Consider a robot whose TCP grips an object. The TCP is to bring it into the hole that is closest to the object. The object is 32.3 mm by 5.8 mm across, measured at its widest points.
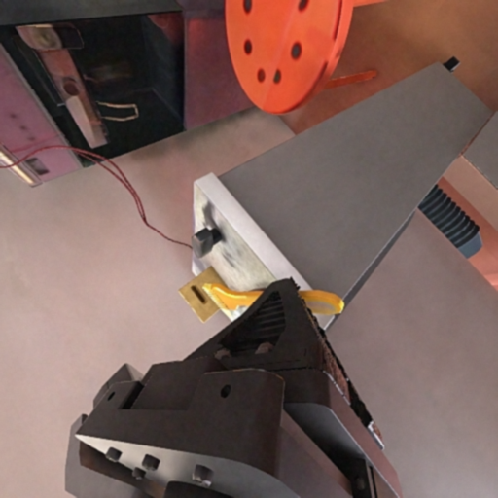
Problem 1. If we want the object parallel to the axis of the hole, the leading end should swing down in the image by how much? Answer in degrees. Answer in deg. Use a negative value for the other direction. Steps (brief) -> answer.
Leading end at (213, 296)
50 mm back along its center line: (246, 298)
If it were straight, that would be at (225, 296)
The difference has a component of 1.6 px down in the image
At about 1.31 px/mm, that's 1.6 / 1.31 = 1.2 mm
Its rear end leans asin(1.2 / 50) = 1° that way, so its leading end points up in the image
=> +1
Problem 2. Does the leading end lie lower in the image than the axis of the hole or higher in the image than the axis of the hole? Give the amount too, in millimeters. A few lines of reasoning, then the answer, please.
Leading end at (213, 296), hole at (199, 294)
Gap along the axis ≈ 129.0 mm
Pushed straight in, it lands at (199, 296)
Its miss has a component of 1.8 px down in the image
Scale that way ≈ 0.65 px/mm
Offset = 1.8 / 0.65 = 2.8 mm
=> 2.8 mm lower
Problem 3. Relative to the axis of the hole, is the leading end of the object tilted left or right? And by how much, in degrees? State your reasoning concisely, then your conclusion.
Leading end at (213, 296)
50 mm back along its center line: (246, 298)
If it were straight, that would be at (225, 296)
The difference has a component of 22.3 px right
At about 1.22 px/mm, that's 22.3 / 1.22 = 18.3 mm
Its rear end leans asin(18.3 / 50) = 21° that way, so its leading end points left
=> 21° left
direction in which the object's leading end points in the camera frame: [-0.66, 0.15, 0.74]
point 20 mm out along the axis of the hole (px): (200, 294)
